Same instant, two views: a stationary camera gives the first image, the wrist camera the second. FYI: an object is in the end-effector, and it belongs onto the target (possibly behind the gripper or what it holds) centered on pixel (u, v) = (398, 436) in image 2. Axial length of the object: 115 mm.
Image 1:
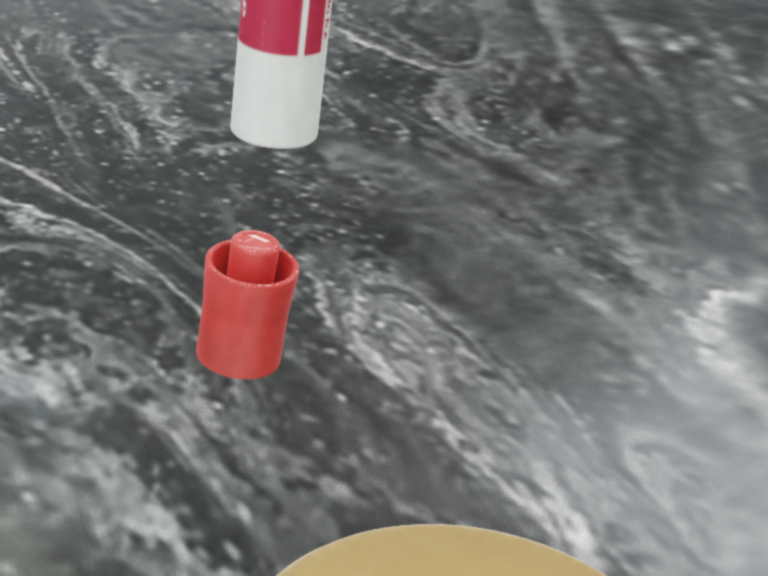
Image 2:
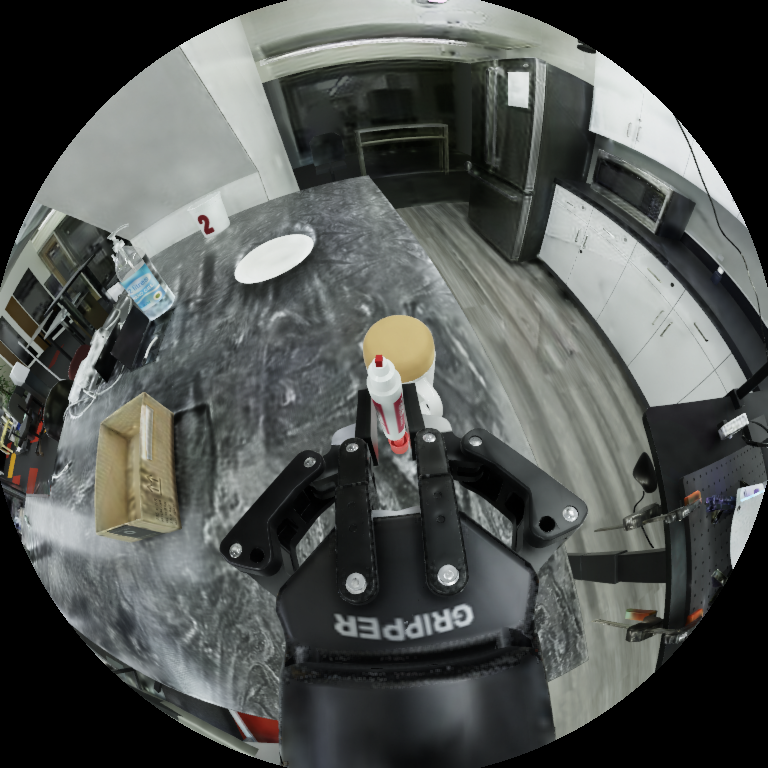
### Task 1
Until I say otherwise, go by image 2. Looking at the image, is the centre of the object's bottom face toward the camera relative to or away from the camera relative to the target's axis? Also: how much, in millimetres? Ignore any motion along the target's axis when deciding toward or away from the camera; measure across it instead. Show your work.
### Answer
Image 2: lower end at [394, 430], target at [398, 436]
Image 1: lower end at [273, 133], target at [255, 241]
Let g be the gap along the axis, d the offset away from image 2's camera, and s the offset to the right in image 2
s ≈ -2.0 mm
In image 2 it looks 5.0 mm out along the axis: 0.35 g + 0.94 d + 0.01 s = 5.0
In image 1 it looks 21.1 mm out along the axis: 0.87 g - 0.42 d - 0.26 s = 21.1
Solving: g = 22.2 mm, d = -2.9 mm
Answer: 2.9 mm toward
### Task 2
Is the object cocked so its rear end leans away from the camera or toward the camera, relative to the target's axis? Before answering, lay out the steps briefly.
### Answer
Lower end at [394, 430]
50 mm back along its center line: [390, 409]
If it were straight, that would be at [389, 401]
The difference has a component of 7.8 px toward the camera
At about 1.4 px/mm, that's 7.8 / 1.4 = 5.6 mm
Its rear end leans asin(5.6 / 50) = 6° that way, so its lower end points away from the camera
Answer: Toward
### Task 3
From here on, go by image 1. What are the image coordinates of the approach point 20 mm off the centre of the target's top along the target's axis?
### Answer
[269, 151]
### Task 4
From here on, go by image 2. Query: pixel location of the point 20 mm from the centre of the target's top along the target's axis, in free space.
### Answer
[396, 427]
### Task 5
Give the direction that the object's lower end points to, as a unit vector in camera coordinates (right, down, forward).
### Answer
[0.09, 0.42, 0.90]
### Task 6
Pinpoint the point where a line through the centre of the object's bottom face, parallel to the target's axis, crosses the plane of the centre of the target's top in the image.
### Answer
[396, 439]
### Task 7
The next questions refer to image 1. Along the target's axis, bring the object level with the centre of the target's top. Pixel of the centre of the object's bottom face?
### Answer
[258, 232]
